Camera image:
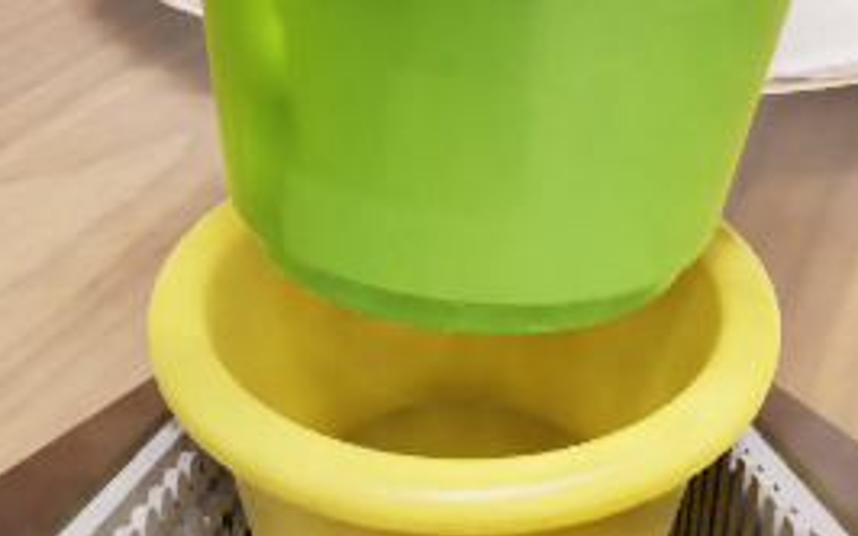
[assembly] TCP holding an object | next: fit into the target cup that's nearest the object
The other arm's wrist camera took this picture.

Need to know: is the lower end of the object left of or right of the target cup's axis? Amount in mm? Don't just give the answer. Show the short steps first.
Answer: Lower end at [468, 222], target cup at [462, 275]
Gap along the axis ≈ 4.7 mm
Pushed straight in, it lands at [467, 271]
Its miss has a component of 4.8 px right
Scale that way ≈ 11.39 px/mm
Offset = 4.8 / 11.39 = 0.4 mm
=> Right, 0.4 mm
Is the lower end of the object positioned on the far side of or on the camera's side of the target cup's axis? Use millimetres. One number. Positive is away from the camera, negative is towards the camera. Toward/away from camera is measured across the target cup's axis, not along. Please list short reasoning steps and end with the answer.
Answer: Lower end at [468, 222], target cup at [462, 275]
Gap along the axis ≈ 4.7 mm
Pushed straight in, it lands at [467, 271]
Its miss has a component of 4.3 px away from the camera
Scale that way ≈ 6.44 px/mm
Offset = 4.3 / 6.44 = 0.7 mm
=> 0.7
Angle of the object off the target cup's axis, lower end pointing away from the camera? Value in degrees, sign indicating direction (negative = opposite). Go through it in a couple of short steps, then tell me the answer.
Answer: If it were straight, the object would be seen about 60° from end-on
It's seen about 65° from end-on
Its tail end leans 65 - 60 = 5° away from the camera, so its lower end points towards the camera
=> -5
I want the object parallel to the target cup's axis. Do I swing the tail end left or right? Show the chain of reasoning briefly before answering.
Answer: Lower end at [468, 222]
10 mm back along its center line: [480, 100]
If it were straight, that would be at [471, 105]
The difference has a component of 9.3 px right
At about 12.95 px/mm, that's 9.3 / 12.95 = 0.7 mm
Its tail end leans asin(0.7 / 10) = 4° that way, so its lower end points left
=> Left
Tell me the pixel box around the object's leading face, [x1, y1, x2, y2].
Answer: [251, 140, 683, 336]
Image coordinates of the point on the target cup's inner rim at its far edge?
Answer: [465, 150]
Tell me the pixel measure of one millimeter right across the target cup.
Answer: 11.4
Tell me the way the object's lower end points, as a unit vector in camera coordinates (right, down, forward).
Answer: [-0.07, 0.74, 0.66]
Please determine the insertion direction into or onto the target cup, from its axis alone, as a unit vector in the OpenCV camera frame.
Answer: [0.00, 0.68, 0.73]
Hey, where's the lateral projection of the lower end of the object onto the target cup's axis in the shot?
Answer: [463, 226]
